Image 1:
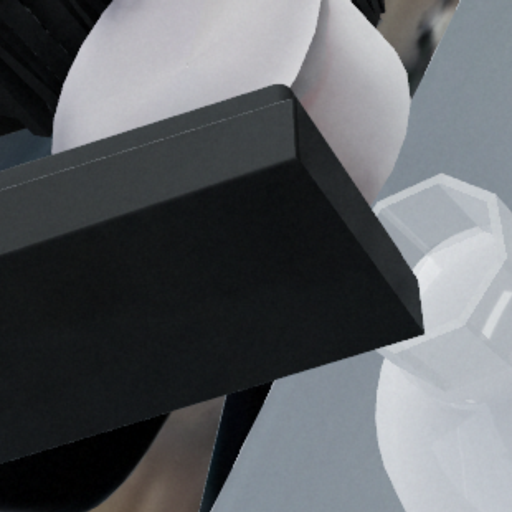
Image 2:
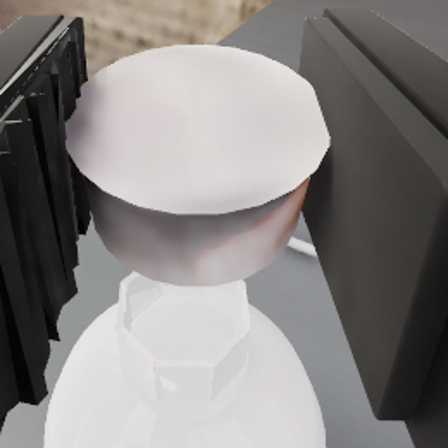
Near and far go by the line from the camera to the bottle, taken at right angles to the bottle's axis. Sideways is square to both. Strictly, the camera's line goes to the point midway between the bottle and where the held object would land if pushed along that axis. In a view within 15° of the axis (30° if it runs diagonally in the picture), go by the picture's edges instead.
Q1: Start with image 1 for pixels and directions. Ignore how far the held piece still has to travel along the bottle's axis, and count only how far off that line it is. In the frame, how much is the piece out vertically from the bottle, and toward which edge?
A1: 0.7 mm, toward the bottom edge

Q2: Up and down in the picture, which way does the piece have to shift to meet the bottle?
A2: Up

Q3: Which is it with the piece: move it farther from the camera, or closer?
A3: Move it farther from the camera, 1.7 mm.

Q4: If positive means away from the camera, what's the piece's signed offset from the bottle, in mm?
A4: -1.7 mm

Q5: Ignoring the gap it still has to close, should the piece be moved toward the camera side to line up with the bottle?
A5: No

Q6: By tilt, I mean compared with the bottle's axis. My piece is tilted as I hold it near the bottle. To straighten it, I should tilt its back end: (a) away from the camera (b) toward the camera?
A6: b

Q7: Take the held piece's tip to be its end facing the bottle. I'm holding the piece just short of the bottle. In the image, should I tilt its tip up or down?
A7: Down
